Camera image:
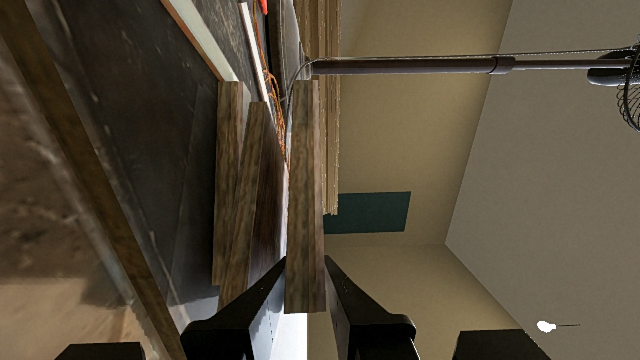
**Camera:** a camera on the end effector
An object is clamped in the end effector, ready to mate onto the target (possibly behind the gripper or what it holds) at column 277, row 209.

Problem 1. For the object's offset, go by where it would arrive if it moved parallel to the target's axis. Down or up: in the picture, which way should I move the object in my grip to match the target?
down
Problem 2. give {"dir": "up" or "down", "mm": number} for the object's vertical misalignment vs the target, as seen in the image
{"dir": "up", "mm": 11}
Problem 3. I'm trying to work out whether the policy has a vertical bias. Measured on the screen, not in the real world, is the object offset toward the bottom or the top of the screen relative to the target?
Top
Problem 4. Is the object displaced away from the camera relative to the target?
No
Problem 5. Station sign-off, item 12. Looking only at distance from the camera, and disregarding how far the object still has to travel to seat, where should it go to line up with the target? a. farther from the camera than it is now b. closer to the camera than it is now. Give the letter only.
a
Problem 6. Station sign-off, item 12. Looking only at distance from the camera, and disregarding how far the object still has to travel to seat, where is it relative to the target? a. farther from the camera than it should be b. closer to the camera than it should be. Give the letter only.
b
